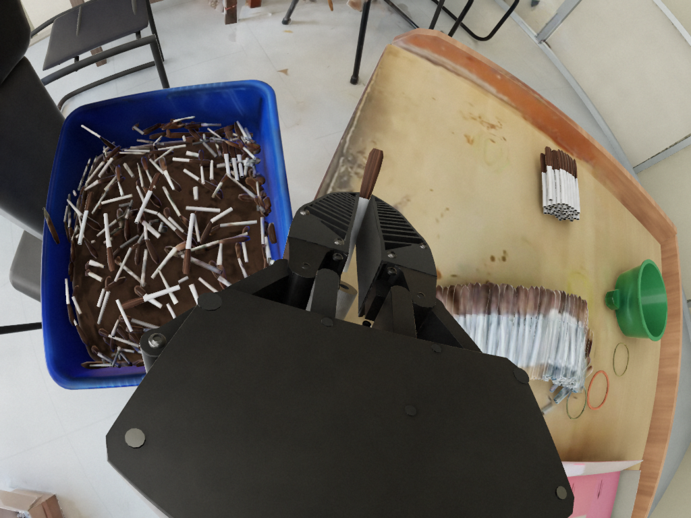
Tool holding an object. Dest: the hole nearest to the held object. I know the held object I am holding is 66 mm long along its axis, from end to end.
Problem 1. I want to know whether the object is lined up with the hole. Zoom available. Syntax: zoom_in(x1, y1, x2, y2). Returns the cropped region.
zoom_in(280, 200, 380, 300)
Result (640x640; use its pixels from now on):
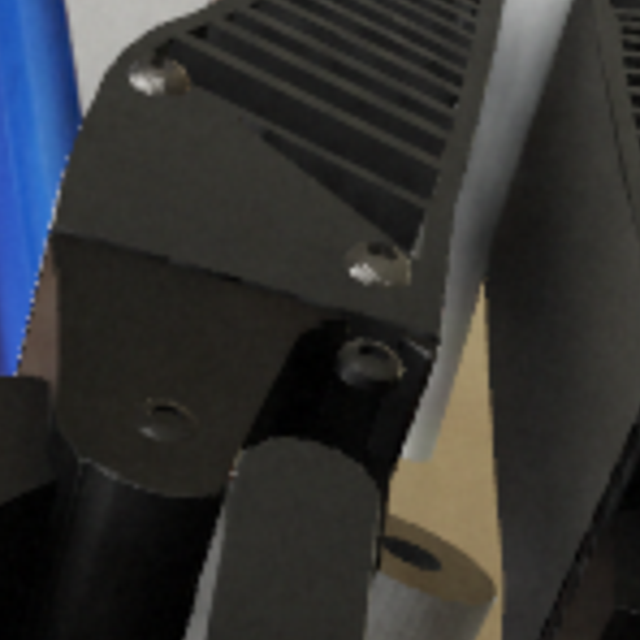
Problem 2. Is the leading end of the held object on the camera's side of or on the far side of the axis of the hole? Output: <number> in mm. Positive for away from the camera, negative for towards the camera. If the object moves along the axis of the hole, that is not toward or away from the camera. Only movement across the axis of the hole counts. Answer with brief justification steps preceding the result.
Leading end at (405, 451), hole at (411, 553)
Gap along the axis ≈ 9.1 mm
Pushed straight in, it lands at (360, 545)
Its miss has a component of 14.7 px towards the camera
Scale that way ≈ 3.69 px/mm
Offset = 14.7 / 3.69 = 4.0 mm
=> -4.0
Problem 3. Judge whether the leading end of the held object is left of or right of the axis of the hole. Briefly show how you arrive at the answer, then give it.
Leading end at (405, 451), hole at (411, 553)
Gap along the axis ≈ 9.1 mm
Pushed straight in, it lands at (360, 545)
Its miss has a component of 50.2 px left
Scale that way ≈ 11.74 px/mm
Offset = 50.2 / 11.74 = 4.3 mm
=> left
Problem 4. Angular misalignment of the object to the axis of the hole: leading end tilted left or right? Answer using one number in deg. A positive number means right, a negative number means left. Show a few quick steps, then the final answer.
Leading end at (405, 451)
30 mm back along its center line: (503, 105)
If it were straight, that would be at (562, 127)
The difference has a component of 61.9 px left
At about 12.48 px/mm, that's 61.9 / 12.48 = 5.0 mm
Its tail end leans asin(5.0 / 30) = 10° that way, so its leading end points right
=> 10
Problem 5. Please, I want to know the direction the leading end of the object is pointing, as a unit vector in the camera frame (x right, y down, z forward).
[-0.26, 0.93, 0.24]
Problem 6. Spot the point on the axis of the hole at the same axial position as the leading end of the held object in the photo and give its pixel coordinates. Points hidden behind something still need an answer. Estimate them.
(456, 462)
